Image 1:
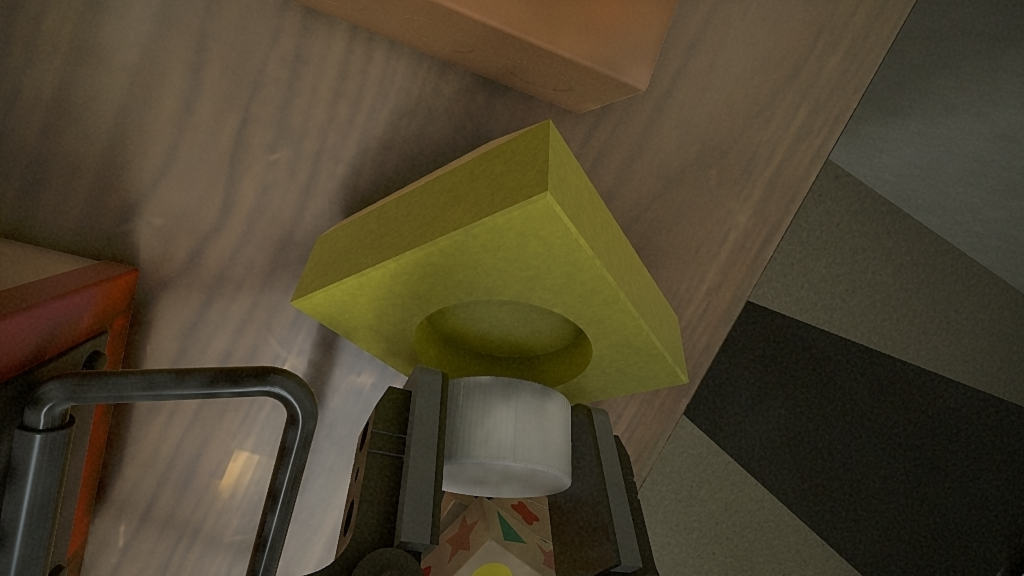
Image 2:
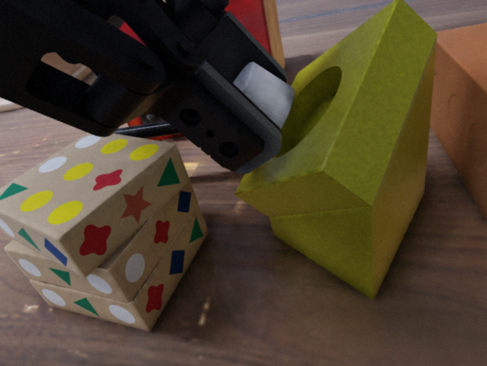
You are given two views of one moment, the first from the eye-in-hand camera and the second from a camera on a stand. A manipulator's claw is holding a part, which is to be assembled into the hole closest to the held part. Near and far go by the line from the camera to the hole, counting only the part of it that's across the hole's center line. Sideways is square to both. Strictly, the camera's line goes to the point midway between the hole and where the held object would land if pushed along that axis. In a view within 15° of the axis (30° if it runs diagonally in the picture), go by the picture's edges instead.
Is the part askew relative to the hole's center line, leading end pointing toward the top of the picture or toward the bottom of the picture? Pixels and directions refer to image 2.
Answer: Up

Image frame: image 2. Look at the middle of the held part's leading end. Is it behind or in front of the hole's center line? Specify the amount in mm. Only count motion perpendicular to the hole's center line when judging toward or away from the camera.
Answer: 1.2 mm behind

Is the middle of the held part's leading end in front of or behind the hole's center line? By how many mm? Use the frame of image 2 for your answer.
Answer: 1.2 mm behind
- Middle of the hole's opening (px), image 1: [502, 352]
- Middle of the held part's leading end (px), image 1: [496, 405]
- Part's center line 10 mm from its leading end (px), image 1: [494, 445]
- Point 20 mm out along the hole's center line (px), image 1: [494, 434]
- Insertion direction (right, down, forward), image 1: [0.07, -0.79, 0.61]
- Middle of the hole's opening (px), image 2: [302, 112]
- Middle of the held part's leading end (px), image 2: [266, 127]
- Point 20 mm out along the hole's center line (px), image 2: [262, 81]
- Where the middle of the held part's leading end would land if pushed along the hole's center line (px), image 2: [281, 138]
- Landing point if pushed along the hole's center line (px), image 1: [499, 377]

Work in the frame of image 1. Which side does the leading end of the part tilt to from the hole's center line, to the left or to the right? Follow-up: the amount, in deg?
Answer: 1° left

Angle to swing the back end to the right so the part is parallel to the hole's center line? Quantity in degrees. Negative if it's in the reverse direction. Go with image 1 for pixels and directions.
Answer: -1
